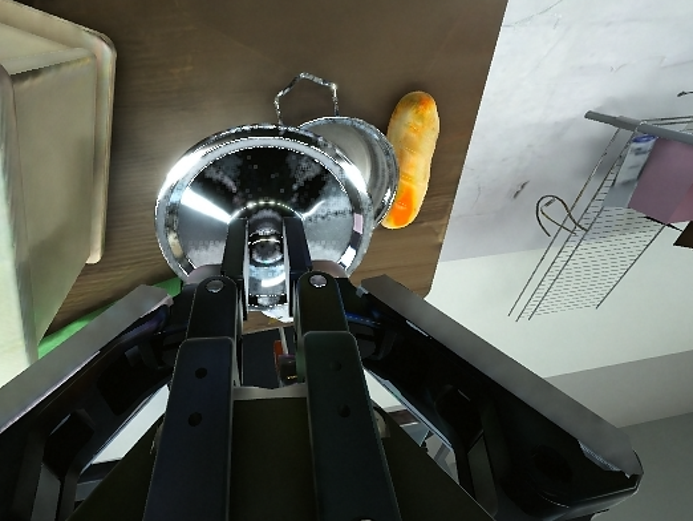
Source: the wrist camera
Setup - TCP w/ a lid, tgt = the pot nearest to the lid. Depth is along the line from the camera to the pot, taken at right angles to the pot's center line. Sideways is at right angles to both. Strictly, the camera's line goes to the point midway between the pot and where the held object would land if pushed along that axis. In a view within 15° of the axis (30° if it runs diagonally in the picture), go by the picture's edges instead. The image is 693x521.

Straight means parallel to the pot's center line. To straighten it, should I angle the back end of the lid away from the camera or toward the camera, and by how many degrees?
Away from the camera, 2 degrees
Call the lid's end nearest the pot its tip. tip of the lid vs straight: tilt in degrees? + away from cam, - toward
+2°
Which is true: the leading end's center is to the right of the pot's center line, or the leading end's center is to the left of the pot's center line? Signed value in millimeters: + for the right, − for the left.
-38.6
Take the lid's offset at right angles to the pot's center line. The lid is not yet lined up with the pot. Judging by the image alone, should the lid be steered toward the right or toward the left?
Toward the right
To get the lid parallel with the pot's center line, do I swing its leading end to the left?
Yes
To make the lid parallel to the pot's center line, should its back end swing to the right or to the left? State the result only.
Right
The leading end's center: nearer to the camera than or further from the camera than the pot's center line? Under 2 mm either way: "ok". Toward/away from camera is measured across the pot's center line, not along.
Nearer
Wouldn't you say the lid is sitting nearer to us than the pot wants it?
Yes
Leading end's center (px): (266, 232)
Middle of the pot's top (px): (327, 194)
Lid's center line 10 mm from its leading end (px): (266, 245)
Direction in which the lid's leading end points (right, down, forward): [-0.06, -0.57, 0.82]
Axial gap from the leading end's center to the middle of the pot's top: 60.6 mm
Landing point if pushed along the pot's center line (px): (255, 179)
